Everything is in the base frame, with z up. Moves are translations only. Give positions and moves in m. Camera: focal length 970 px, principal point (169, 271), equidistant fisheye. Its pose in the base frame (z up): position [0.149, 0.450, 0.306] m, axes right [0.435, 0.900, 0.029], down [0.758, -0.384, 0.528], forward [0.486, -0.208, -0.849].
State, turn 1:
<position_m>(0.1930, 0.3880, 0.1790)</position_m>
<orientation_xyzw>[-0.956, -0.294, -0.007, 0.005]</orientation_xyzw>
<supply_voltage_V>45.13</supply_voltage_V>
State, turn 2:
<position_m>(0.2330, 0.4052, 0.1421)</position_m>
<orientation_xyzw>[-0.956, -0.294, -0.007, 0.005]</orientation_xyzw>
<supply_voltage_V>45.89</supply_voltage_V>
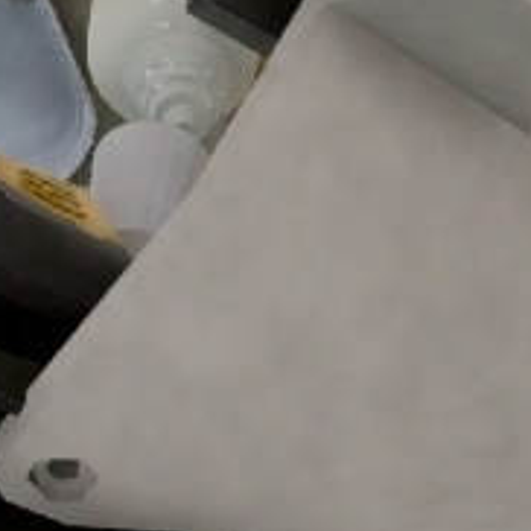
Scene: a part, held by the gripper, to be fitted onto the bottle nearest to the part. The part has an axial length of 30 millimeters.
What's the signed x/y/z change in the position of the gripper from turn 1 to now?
(0.0400, 0.0172, -0.0369)

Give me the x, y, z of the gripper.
(0.2330, 0.4052, 0.1421)
